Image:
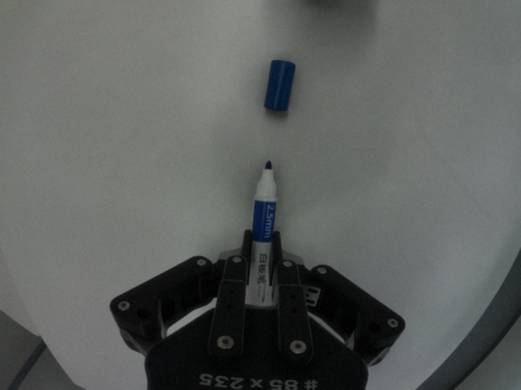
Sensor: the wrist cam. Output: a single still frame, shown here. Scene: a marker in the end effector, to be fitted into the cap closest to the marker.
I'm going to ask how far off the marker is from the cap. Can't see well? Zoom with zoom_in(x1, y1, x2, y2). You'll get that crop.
zoom_in(200, 100, 330, 230)
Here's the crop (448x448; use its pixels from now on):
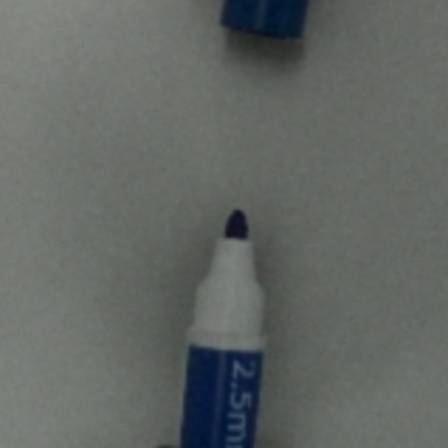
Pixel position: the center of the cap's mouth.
(260, 33)
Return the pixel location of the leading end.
(238, 209)
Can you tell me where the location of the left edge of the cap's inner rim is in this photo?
(224, 27)
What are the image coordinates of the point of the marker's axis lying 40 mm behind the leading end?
(219, 410)
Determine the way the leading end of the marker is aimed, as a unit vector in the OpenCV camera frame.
[0.09, -0.99, -0.07]
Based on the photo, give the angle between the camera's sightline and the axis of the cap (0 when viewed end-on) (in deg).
88°
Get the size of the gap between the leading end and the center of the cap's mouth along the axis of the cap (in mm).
35 mm
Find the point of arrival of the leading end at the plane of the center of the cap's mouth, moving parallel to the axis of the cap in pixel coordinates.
(270, 35)
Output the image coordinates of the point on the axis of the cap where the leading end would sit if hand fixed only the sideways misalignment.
(229, 207)
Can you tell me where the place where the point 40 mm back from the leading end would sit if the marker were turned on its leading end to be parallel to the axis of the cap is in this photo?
(204, 395)
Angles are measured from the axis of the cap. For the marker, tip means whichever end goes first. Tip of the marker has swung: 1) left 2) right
1
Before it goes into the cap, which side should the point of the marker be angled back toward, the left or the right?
It should be angled back toward the right.
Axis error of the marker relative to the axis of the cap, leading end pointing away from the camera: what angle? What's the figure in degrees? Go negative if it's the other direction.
14
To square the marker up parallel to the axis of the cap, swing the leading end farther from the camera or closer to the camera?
closer
